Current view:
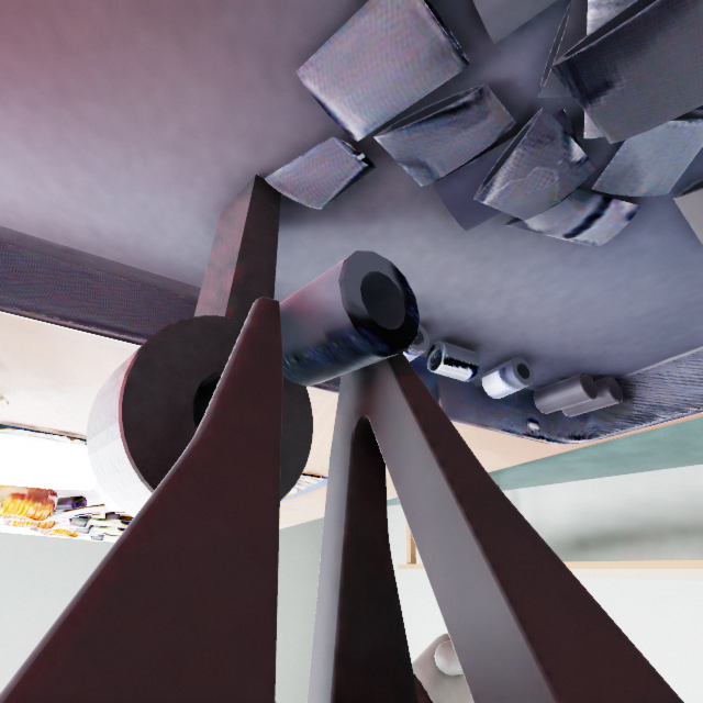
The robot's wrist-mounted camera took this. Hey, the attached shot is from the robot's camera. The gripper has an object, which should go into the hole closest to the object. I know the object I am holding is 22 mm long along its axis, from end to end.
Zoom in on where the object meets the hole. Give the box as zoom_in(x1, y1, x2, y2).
zoom_in(120, 200, 470, 550)
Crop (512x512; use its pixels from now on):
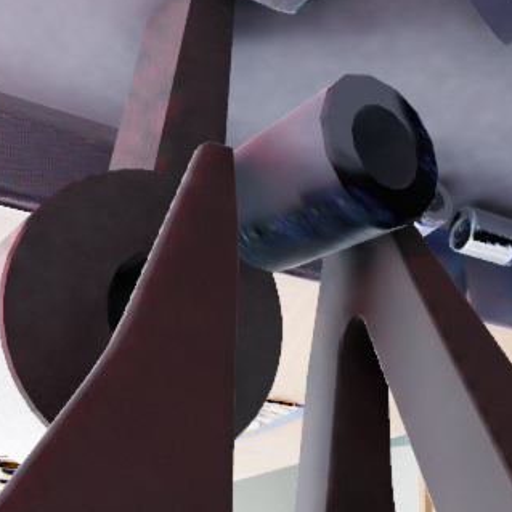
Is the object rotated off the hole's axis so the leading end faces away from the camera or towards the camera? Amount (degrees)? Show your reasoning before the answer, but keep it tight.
If it were straight, the object would be seen about 43° from end-on
It's seen about 39° from end-on
Its back end leans 43 - 39 = 4° towards the camera, so its leading end points away from the camera
Answer: Away, 4°
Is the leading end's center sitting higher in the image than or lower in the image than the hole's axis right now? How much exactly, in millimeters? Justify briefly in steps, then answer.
Leading end at (264, 209), hole at (165, 308)
Gap along the axis ≈ 31.1 mm
Pushed straight in, it lands at (145, 275)
Its miss has a component of 38.7 px up in the image
Scale that way ≈ 6.35 px/mm
Offset = 38.7 / 6.35 = 6.1 mm
Answer: Higher, 6.1 mm
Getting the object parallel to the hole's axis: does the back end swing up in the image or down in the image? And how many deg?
0°
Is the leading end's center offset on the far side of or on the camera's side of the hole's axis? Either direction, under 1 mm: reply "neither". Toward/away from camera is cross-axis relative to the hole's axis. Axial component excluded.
neither
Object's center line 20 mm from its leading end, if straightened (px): (380, 145)
